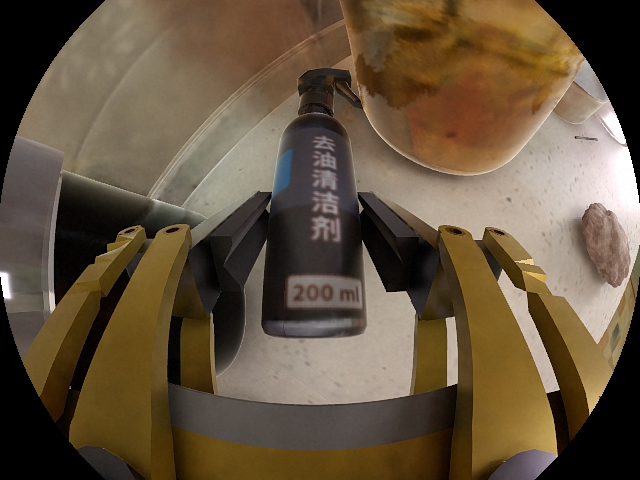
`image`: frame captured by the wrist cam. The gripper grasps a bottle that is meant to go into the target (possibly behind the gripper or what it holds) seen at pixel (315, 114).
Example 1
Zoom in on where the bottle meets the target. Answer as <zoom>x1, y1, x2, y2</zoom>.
<zoom>240, 60, 380, 200</zoom>
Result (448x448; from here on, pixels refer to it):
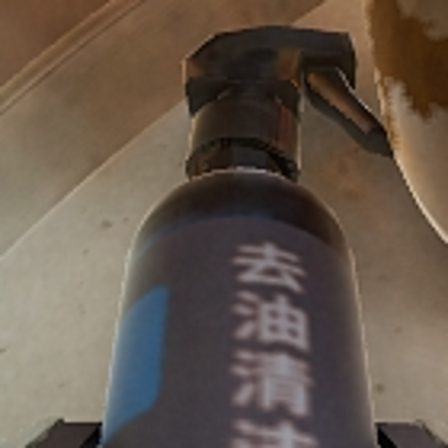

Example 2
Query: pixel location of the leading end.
(241, 178)

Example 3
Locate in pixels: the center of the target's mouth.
(242, 173)

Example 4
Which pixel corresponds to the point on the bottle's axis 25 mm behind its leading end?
(240, 238)

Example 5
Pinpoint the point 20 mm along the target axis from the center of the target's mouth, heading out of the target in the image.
(237, 233)

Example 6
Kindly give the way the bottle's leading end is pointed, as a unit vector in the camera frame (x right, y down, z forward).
[-0.01, -0.92, 0.39]

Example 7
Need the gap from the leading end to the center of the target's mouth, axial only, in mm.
5.2 mm

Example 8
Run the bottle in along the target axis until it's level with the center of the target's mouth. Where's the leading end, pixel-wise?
(242, 163)

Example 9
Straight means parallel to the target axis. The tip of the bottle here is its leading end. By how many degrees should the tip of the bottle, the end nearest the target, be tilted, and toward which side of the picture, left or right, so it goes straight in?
2.5° to the right

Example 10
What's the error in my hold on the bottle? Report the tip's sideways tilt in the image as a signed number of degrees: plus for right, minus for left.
-2.5°

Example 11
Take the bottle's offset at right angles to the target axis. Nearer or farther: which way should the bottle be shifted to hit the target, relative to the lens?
Farther

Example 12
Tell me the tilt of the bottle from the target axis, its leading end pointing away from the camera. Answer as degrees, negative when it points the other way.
16.5

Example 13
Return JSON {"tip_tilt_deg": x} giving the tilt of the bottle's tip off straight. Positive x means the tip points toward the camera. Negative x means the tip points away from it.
{"tip_tilt_deg": -16.5}
